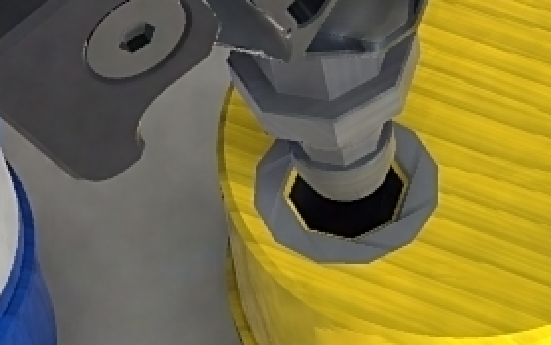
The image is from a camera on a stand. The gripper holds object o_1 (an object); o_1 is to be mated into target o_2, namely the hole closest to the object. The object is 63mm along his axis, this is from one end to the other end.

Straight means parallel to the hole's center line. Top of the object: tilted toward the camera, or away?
Toward
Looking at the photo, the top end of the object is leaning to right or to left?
left
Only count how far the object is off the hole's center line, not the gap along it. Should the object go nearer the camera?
No
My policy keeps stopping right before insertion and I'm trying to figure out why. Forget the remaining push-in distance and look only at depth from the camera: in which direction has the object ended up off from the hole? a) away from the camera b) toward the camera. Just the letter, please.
b
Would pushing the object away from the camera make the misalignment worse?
No
